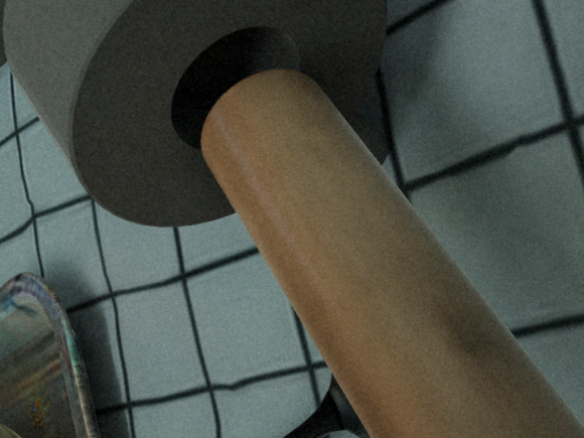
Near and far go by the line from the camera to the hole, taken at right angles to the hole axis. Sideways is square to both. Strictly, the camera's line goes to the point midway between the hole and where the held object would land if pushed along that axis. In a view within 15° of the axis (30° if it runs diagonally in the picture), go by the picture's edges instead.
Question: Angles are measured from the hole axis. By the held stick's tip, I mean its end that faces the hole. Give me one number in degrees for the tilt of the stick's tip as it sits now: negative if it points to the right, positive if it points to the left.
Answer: -4°
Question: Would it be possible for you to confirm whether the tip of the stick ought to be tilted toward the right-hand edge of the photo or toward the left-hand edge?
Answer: It ought to be tilted toward the left-hand edge.
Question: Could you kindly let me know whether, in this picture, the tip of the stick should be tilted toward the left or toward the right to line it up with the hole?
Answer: The tip should be tilted toward the left.
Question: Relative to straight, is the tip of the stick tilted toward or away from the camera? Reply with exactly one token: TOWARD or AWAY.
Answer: AWAY
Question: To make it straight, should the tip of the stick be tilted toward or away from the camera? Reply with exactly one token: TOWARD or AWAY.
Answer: TOWARD
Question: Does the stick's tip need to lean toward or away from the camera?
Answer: It needs to lean toward the camera.
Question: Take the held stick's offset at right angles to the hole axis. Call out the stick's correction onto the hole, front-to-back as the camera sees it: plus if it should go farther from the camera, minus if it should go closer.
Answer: -4.2 mm
